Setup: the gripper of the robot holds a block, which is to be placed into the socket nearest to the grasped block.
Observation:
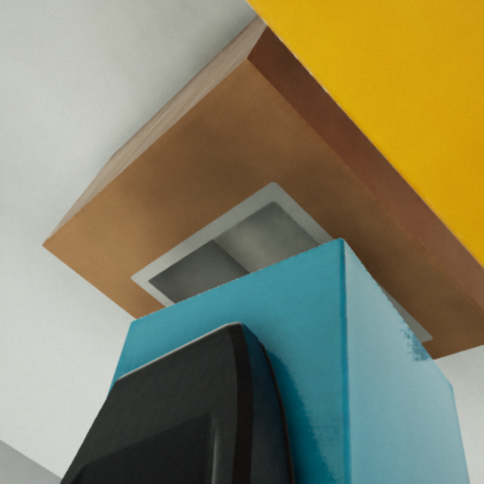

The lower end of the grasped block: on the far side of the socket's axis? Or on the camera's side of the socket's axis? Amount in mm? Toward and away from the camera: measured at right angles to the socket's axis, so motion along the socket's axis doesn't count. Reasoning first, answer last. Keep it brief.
Leading end at [293, 352], socket at [272, 306]
Gap along the axis ≈ 19.7 mm
Pushed straight in, it lands at [315, 270]
Its miss has a component of 46.4 px towards the camera
Scale that way ≈ 3.3 px/mm
Offset = 46.4 / 3.3 = 14.1 mm
=> Camera's side, 14.1 mm

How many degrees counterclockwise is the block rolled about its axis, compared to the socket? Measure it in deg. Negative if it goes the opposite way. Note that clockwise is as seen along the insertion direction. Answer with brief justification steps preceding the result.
Across its leading end, its midline runs from [201, 381] to [404, 318]
Matched to the socket, that would run from [216, 391] to [390, 303]
So it's rolled about 12° clockwise
=> -12

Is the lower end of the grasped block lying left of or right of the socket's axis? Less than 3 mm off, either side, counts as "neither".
Right

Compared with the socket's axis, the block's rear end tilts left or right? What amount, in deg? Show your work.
Leading end at [293, 352]
10 mm back along its center line: [290, 405]
If it were straight, that would be at [279, 404]
The difference has a component of 11.0 px right
At about 6.53 px/mm, that's 11.0 / 6.53 = 1.7 mm
Its rear end leans asin(1.7 / 10) = 10° that way, so its leading end points left
=> Right, 10°

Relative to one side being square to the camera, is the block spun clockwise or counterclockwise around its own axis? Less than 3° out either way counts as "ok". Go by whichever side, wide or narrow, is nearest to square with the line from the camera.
Counterclockwise

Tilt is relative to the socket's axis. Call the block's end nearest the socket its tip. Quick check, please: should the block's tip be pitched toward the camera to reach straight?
Yes

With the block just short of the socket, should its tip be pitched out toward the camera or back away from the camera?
Out toward the camera
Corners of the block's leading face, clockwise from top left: [129, 320], [342, 234], [453, 384], [260, 431]
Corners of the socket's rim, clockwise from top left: [146, 281], [273, 199], [412, 334], [271, 382]
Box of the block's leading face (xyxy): [129, 234, 453, 431]
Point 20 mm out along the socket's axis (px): [246, 385]
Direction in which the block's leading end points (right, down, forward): [0.11, -0.68, 0.73]
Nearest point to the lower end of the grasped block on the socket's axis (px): [246, 384]
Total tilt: 10°
